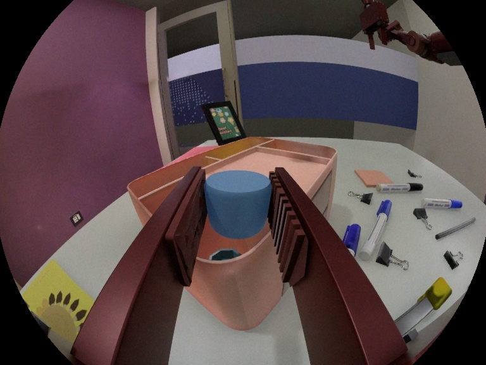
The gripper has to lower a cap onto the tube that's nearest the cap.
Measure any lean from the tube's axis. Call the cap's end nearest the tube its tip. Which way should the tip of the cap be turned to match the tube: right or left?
Right
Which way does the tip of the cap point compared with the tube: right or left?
Left
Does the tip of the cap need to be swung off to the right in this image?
Yes.
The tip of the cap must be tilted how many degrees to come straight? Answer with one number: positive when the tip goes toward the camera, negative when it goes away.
-4°
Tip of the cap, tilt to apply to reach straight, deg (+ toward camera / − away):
-4°
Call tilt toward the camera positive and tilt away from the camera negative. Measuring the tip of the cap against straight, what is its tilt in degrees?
+4°
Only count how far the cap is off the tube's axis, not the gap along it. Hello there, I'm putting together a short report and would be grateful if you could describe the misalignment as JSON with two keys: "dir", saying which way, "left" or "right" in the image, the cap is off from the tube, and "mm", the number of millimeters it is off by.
{"dir": "right", "mm": 9.7}
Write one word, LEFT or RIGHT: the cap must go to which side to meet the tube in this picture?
LEFT
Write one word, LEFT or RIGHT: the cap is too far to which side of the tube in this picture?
RIGHT
